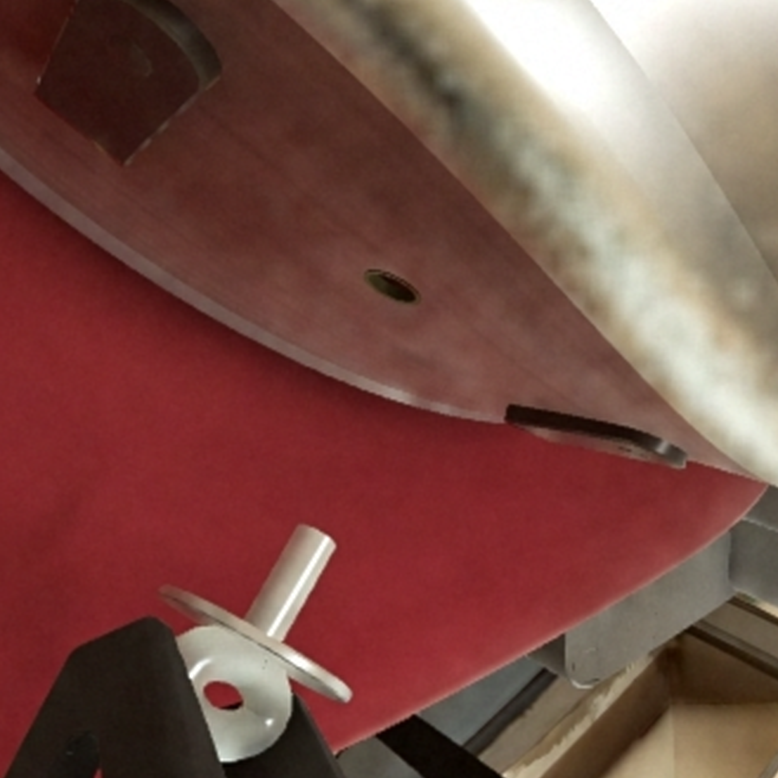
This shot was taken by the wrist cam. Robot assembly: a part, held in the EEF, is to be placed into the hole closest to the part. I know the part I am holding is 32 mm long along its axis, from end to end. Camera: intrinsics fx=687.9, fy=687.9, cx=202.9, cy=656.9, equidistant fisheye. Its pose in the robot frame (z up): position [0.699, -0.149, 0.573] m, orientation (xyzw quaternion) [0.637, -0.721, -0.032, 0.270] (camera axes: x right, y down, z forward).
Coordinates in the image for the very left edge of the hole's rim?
(368, 278)
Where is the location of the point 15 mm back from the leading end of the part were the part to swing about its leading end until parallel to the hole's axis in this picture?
(264, 639)
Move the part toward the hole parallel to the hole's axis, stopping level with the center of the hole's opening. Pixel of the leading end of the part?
(424, 314)
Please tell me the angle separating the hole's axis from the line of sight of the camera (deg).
69
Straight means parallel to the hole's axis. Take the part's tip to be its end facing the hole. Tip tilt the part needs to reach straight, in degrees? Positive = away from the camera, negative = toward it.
-14°
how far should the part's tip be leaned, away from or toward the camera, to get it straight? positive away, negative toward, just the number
-14°
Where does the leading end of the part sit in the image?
(316, 535)
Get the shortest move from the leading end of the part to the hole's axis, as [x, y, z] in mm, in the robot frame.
[3.0, 5.2, -0.2]
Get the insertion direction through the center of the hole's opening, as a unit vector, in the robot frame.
[0.87, -0.50, 0.00]
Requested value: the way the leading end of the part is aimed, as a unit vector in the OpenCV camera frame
[0.50, -0.87, 0.01]
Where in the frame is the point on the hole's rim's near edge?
(394, 280)
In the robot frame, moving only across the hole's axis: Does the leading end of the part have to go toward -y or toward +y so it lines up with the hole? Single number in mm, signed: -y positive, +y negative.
-5
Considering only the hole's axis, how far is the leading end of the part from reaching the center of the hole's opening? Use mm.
33 mm
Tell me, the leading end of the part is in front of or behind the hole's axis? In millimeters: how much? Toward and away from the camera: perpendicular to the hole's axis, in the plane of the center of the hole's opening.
3 mm behind
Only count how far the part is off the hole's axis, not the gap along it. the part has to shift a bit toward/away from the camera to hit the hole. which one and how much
toward, 3 mm
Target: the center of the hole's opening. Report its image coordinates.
(391, 289)
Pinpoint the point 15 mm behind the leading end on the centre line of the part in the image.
(258, 637)
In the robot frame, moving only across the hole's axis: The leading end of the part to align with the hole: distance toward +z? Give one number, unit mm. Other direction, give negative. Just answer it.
0
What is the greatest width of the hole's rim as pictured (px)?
50
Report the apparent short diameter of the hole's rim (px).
17
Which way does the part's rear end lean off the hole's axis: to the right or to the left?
left
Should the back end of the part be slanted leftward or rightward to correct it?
It should be slanted rightward.
